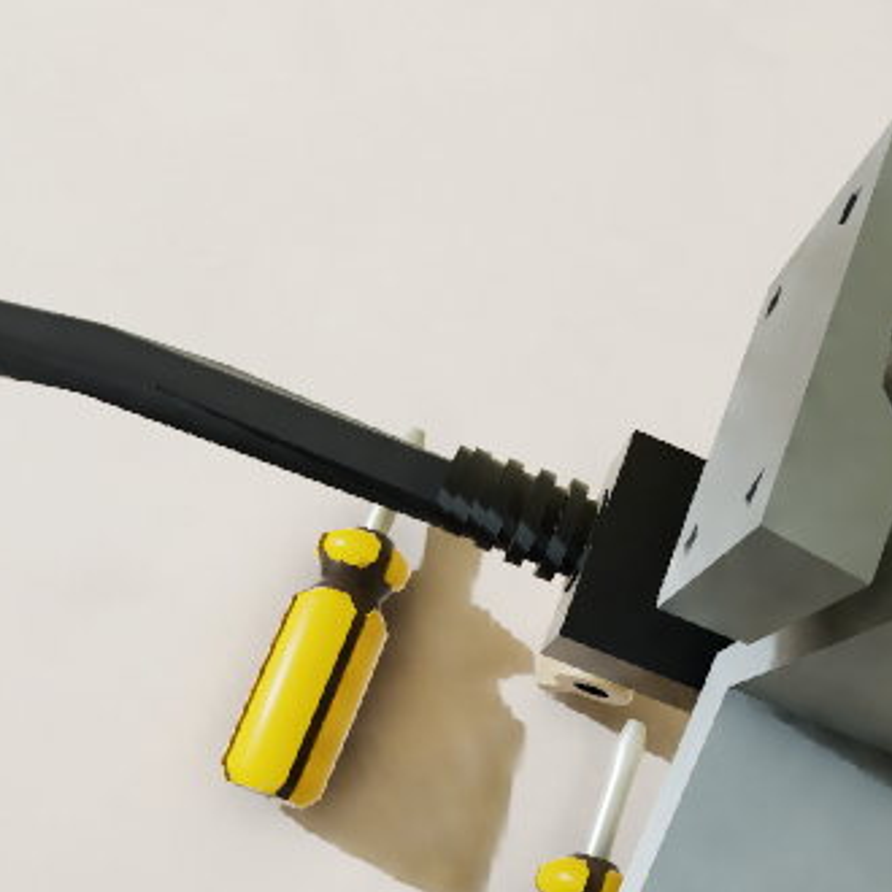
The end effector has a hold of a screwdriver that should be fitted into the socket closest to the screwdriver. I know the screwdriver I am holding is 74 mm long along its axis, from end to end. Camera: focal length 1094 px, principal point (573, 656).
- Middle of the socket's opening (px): (590, 689)
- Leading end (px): (636, 723)
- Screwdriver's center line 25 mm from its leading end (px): (594, 862)
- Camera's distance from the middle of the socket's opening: 18.8 cm
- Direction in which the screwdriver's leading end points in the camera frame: [0.29, -0.89, 0.34]
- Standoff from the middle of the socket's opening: 2.6 mm
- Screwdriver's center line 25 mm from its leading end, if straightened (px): (588, 862)
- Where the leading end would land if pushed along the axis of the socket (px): (641, 709)
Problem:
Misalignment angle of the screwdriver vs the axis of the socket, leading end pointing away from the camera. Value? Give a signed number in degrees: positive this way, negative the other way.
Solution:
7
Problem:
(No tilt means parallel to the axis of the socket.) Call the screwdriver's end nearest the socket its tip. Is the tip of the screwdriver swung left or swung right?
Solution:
It's swung left.
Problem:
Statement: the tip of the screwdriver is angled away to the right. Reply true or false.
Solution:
false
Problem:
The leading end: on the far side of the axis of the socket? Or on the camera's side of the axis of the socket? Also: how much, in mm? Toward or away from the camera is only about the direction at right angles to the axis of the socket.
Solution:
Unclear from this view: somewhere between 5.0 mm to the camera's side and 5.0 mm to the far side. I'd look again from closer, or from another side.
